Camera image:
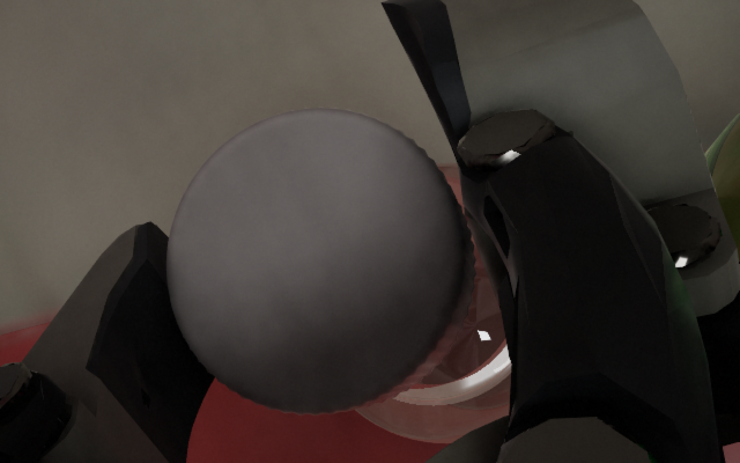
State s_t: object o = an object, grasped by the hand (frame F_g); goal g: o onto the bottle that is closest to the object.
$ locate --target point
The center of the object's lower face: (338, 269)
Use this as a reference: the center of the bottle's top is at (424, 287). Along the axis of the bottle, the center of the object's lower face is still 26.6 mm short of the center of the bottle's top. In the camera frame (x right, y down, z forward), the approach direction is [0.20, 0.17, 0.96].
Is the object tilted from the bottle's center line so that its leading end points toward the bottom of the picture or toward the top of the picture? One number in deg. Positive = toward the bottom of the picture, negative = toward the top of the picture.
-1
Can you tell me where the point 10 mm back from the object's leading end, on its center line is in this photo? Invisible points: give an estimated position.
(321, 261)
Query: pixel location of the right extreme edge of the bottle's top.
(539, 284)
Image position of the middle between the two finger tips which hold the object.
(316, 197)
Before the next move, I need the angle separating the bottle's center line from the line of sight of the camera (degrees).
10
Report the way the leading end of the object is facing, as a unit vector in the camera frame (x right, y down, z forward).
[0.20, 0.16, 0.97]
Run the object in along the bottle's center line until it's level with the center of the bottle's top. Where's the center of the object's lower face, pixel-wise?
(372, 286)
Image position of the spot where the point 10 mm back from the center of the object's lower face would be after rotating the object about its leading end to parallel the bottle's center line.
(321, 260)
